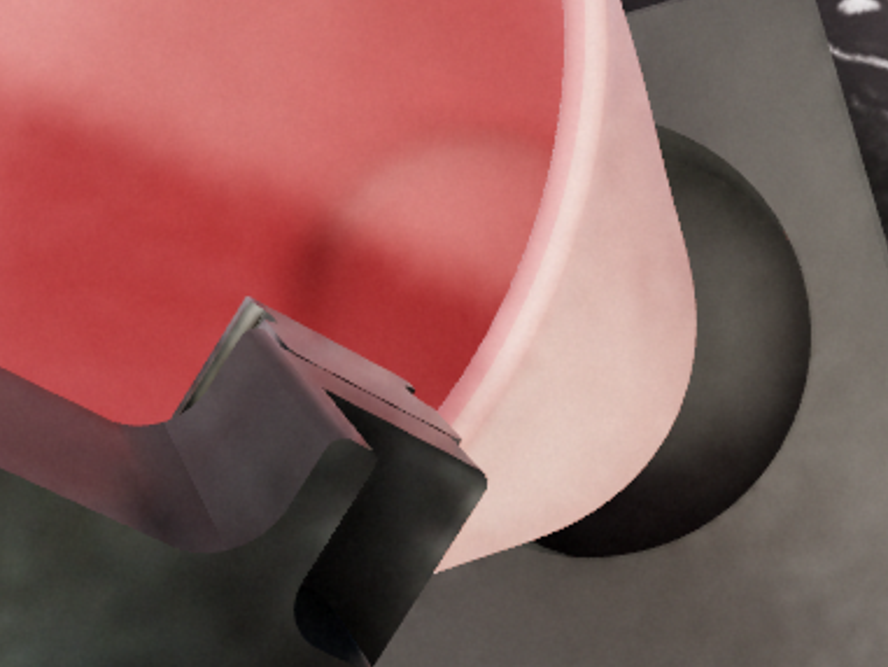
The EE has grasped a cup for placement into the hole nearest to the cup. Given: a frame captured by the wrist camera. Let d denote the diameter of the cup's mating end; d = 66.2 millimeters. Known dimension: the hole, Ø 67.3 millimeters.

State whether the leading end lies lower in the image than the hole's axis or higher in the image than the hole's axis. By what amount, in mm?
lower, 1.9 mm
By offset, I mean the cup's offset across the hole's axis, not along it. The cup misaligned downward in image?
Yes
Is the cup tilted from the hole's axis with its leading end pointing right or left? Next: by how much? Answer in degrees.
0°
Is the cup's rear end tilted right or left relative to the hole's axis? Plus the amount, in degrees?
0°
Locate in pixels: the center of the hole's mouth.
[577, 328]
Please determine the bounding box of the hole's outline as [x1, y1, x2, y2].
[367, 114, 811, 557]
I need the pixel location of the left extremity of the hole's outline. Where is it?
[366, 342]
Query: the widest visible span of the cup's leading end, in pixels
420 px
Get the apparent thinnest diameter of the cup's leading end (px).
407 px
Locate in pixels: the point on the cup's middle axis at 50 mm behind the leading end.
[369, 262]
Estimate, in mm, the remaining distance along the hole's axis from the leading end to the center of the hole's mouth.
Unclear when looking along the axis: about 6 to 34 mm. A side view would help.
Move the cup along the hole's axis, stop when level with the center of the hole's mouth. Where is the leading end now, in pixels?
[516, 345]
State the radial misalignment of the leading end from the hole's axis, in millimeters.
9.7 mm
